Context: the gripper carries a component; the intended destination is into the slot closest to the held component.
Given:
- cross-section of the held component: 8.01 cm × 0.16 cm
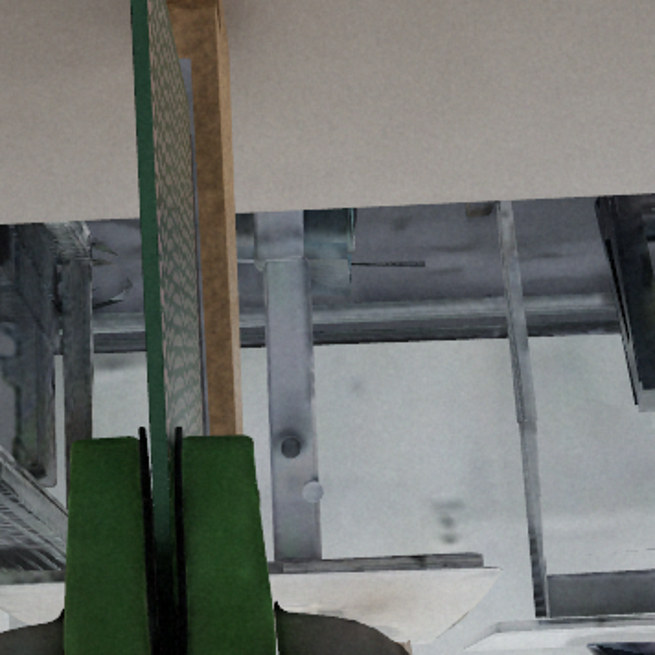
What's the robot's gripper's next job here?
Swing the component's tail end 3° down in the image, pivoting on its leading end. Move the component 4 mm down in the image. Then guide it straight in.
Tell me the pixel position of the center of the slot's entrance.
[191, 355]
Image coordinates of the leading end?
[194, 334]
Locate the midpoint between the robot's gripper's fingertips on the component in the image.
[168, 521]
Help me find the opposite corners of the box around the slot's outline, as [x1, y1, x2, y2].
[166, 116, 214, 587]
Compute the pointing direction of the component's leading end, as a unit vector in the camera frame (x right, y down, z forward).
[0.07, -0.02, 1.00]
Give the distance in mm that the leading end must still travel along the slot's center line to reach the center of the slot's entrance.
Unclear from nearly end-on: roughly 0 to 21 mm. A look from the side would settle it.
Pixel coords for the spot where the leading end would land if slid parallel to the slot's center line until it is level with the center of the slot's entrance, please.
[195, 333]
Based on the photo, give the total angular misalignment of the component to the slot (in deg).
3°
